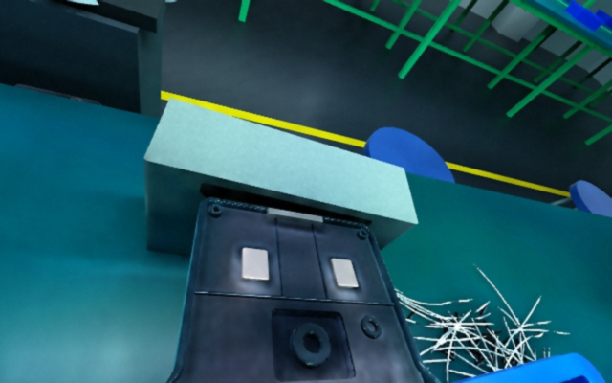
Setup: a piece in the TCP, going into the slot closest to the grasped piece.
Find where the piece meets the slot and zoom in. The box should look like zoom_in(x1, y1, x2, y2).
zoom_in(100, 83, 400, 383)
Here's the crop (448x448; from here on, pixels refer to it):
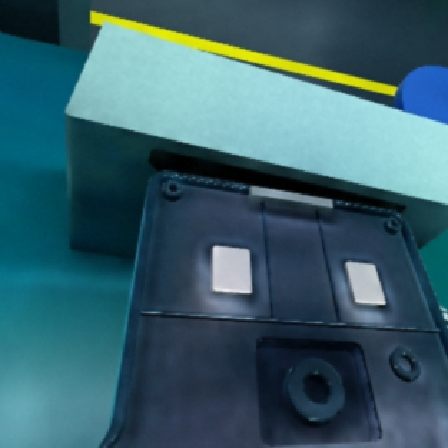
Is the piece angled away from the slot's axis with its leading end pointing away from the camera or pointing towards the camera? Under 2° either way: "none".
away
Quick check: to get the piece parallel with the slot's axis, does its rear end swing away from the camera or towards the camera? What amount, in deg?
away, 10°
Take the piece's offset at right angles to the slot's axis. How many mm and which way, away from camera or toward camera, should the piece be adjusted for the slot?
1.6 mm toward the camera.
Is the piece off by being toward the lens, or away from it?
Away from the lens, 1.6 mm.
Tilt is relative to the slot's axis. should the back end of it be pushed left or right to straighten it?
left
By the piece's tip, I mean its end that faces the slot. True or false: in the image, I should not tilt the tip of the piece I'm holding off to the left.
True
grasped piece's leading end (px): x=282, y=207
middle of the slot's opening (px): x=282, y=193
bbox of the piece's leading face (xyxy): [156, 170, 394, 237]
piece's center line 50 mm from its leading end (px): x=303, y=363
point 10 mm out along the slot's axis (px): x=281, y=220
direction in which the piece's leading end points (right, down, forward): [-0.14, -0.68, 0.72]
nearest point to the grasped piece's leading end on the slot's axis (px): x=281, y=205
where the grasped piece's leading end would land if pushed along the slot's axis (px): x=282, y=196
